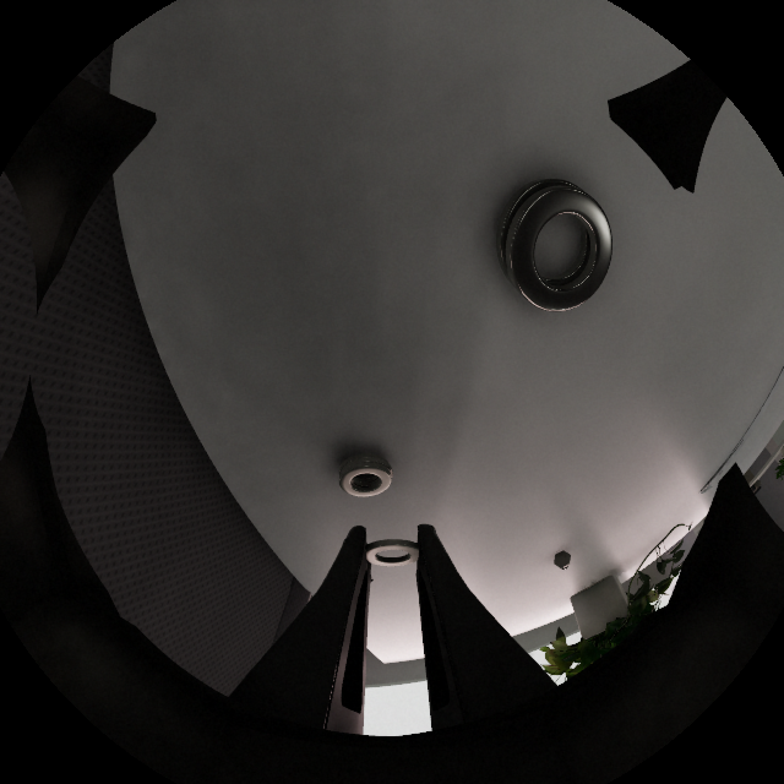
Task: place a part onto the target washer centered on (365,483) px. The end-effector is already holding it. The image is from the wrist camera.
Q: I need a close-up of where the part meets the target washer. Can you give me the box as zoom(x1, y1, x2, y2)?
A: zoom(270, 440, 430, 600)
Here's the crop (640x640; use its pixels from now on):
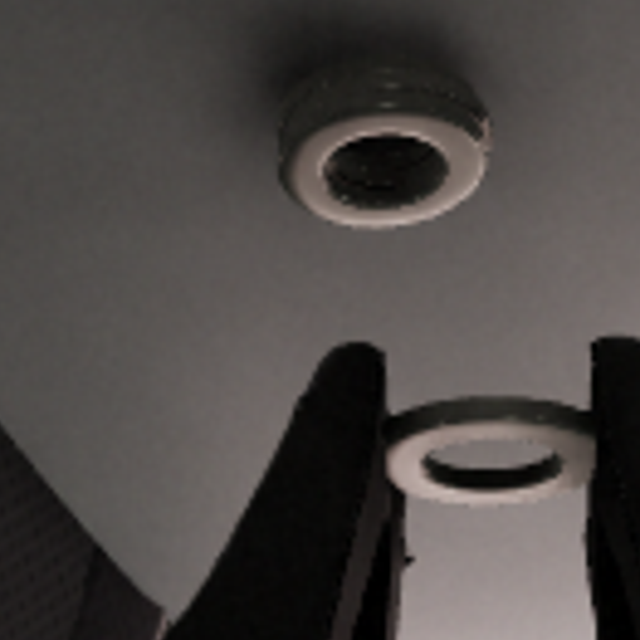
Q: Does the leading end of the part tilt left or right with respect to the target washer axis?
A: Right
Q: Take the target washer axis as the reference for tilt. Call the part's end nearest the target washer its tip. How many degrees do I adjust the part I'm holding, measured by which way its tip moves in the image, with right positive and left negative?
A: -6°
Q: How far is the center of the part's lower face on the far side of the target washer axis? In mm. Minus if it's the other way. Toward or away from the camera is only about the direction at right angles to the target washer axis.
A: 2
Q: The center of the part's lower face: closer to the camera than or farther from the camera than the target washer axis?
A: Farther
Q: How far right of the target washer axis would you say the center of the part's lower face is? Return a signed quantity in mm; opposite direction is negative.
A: 6
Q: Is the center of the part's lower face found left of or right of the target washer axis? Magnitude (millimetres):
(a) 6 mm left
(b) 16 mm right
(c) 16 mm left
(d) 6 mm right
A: d
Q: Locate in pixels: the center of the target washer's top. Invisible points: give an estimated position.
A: [383, 172]
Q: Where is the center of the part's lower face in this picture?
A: [490, 444]
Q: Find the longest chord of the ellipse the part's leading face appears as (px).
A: 244 px
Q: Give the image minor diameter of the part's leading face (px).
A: 91 px
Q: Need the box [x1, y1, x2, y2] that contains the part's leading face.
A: [367, 395, 611, 486]
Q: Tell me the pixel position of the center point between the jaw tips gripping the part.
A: [489, 386]
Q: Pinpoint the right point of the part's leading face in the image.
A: [611, 439]
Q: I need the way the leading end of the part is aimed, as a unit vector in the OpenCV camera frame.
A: [-0.02, -0.61, 0.79]
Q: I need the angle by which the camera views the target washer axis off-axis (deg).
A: 54°
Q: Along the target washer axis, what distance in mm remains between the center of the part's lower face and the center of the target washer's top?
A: 27 mm
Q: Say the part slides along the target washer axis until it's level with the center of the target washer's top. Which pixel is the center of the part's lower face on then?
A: [451, 178]
